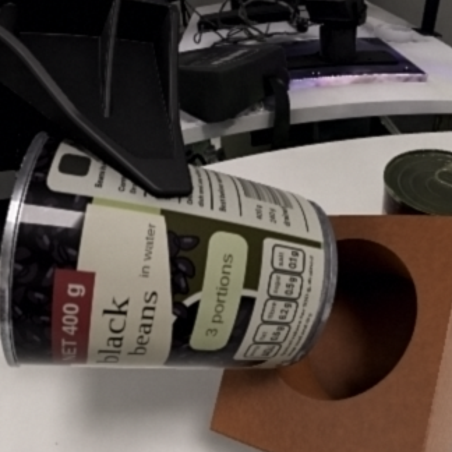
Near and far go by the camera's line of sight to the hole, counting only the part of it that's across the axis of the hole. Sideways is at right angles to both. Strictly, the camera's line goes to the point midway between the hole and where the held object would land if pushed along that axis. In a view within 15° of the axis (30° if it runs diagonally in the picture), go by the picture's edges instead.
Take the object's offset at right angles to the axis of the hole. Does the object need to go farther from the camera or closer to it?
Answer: Closer to the camera, by 19 mm.

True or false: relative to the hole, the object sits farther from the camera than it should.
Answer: True

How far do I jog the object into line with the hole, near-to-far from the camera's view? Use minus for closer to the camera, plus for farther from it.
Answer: -19 mm

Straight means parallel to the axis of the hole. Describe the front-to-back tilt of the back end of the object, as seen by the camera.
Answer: Leaning away from the camera

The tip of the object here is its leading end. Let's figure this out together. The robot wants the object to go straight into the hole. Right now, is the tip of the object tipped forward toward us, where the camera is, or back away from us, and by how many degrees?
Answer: Forward toward us, 14 degrees.

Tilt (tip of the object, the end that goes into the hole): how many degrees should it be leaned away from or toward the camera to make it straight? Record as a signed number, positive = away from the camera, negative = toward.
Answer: 14°

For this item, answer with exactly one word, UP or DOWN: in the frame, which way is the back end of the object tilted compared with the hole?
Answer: DOWN
